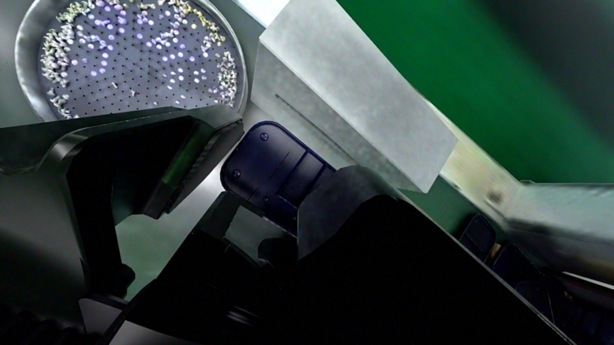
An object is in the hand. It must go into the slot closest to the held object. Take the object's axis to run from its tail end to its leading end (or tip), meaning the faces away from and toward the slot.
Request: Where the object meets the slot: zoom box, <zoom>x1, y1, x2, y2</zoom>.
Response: <zoom>230, 30, 450, 250</zoom>
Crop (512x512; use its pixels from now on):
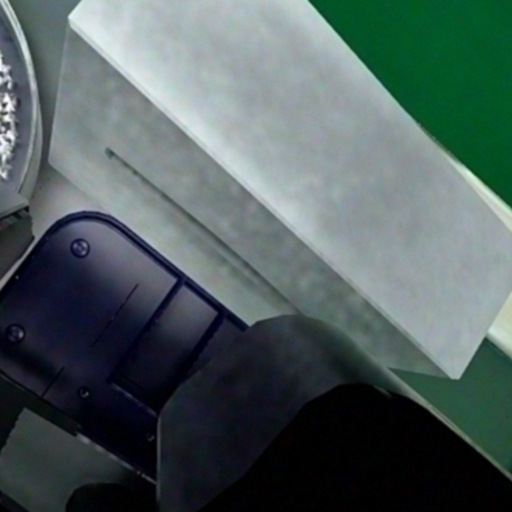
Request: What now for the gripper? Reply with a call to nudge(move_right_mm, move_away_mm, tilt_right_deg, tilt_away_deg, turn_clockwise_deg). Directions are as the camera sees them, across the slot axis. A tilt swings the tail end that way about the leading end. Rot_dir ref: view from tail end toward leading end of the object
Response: nudge(-2.0, 6.7, 0, 1, 0)
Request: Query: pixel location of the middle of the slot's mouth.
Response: (223, 249)
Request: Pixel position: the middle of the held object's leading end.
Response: (205, 290)
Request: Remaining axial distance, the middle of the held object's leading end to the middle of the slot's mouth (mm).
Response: 13 mm
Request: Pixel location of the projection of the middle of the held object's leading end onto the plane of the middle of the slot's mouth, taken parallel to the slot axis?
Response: (236, 246)
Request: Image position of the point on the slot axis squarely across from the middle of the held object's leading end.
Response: (194, 291)
